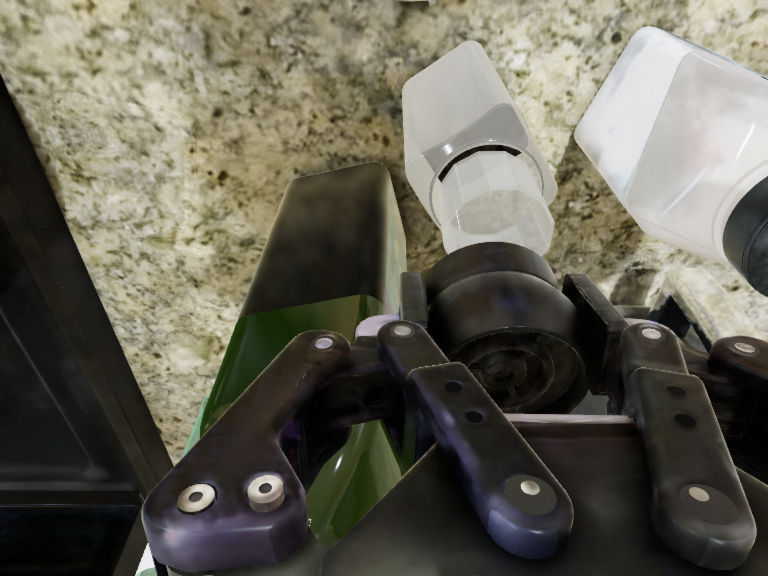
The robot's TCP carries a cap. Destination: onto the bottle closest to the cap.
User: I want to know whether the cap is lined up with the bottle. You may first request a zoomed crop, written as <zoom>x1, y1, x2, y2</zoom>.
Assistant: <zoom>330, 100, 640, 410</zoom>
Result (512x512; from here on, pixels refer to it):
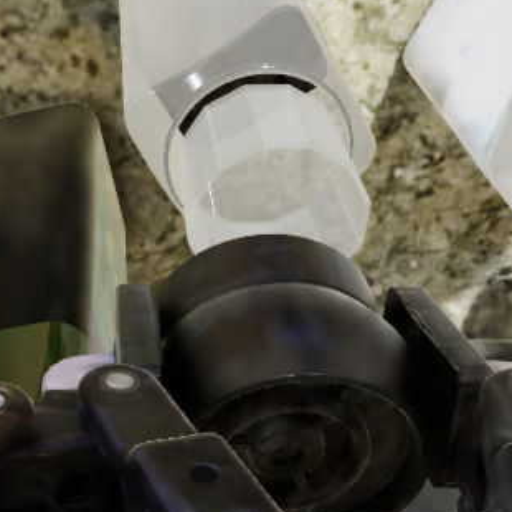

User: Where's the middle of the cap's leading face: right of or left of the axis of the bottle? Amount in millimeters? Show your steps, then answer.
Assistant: Leading end at x=257, y=327, bottle at x=278, y=224
Gap along the axis ≈ 28.6 mm
Pushed straight on, it lands at x=239, y=251
Its miss has a component of 44.1 px left
Scale that way ≈ 4.44 px/mm
Offset = 44.1 / 4.44 = 9.9 mm
Answer: left, 9.9 mm

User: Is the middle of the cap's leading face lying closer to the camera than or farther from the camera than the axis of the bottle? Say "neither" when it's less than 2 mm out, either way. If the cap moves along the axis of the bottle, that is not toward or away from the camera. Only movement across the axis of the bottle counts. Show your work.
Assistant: Leading end at x=257, y=327, bottle at x=278, y=224
Gap along the axis ≈ 28.6 mm
Pushed straight on, it lands at x=239, y=251
Its miss has a component of 16.8 px farther from the camera
Scale that way ≈ 3.61 px/mm
Offset = 16.8 / 3.61 = 4.7 mm
Answer: farther

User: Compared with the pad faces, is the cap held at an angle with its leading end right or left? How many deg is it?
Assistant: left, 1 degree

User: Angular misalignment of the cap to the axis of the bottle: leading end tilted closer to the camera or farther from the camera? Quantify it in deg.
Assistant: closer, 2 degrees
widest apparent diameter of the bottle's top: 183 px
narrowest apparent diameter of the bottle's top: 149 px
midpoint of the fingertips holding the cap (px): x=264, y=321
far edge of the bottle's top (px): x=295, y=293
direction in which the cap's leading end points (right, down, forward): [0.00, -0.63, 0.78]
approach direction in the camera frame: [0.02, -0.60, 0.80]
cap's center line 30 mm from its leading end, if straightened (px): x=280, y=431
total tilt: 2 degrees
